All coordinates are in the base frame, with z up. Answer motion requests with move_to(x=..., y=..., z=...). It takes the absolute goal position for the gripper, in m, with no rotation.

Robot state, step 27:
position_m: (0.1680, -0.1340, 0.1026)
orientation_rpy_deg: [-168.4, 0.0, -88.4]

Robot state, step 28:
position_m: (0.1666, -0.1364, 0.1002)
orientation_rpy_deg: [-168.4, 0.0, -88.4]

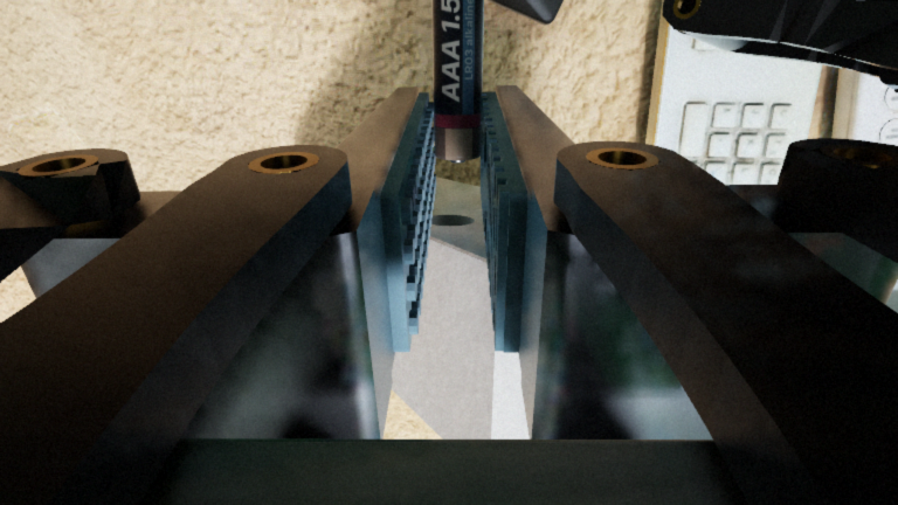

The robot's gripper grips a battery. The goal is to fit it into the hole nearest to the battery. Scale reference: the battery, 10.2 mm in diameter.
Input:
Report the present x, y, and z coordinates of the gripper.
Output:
(0.1666, -0.1364, 0.1002)
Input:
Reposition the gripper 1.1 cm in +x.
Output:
move_to(x=0.1776, y=-0.1364, z=0.1002)
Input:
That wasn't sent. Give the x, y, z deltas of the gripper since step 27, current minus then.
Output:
(-0.0014, -0.0024, -0.0024)
